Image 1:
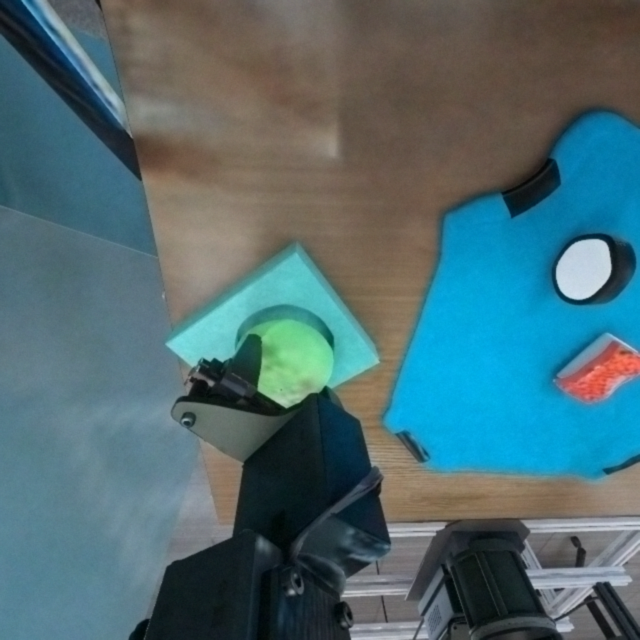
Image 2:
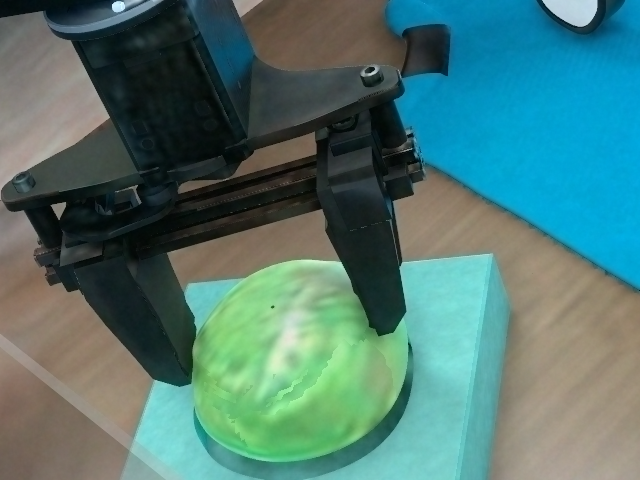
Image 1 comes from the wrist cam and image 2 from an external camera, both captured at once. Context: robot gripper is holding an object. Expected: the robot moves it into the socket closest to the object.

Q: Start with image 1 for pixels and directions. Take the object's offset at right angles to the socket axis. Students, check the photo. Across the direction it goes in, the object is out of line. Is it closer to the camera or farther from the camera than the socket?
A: Farther

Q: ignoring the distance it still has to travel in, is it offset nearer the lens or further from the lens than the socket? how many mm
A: further from the lens, 3.6 mm

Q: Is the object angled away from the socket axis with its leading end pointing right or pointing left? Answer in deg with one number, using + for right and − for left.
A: 1.2

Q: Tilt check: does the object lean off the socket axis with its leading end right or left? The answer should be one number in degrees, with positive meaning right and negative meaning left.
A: 1.2
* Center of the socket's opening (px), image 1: (284, 349)
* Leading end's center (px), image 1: (284, 360)
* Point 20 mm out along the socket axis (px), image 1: (282, 368)
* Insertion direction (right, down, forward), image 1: [-0.04, -0.51, 0.86]
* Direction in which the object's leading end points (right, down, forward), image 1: [-0.02, -0.51, 0.86]
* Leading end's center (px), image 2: (304, 373)
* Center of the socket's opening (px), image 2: (304, 385)
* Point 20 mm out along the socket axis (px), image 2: (281, 337)
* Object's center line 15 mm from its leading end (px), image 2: (286, 337)
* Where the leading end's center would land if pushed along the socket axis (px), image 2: (313, 390)
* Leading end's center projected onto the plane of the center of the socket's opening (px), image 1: (284, 353)

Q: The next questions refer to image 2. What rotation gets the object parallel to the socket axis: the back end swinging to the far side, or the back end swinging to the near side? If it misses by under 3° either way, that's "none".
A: none
